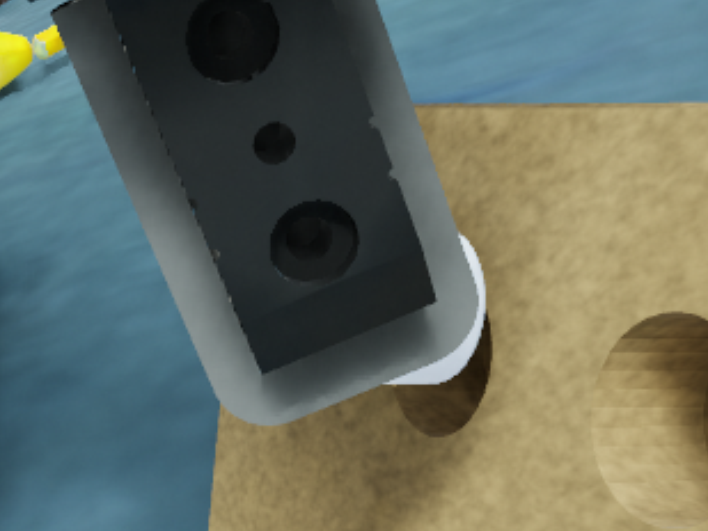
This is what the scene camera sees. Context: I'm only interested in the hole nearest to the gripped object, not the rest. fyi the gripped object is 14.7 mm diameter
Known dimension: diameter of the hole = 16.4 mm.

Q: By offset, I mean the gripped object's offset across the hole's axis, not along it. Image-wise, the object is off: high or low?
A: High
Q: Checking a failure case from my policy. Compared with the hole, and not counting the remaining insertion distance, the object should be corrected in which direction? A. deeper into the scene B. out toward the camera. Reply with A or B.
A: A
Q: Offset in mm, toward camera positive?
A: 3.1 mm
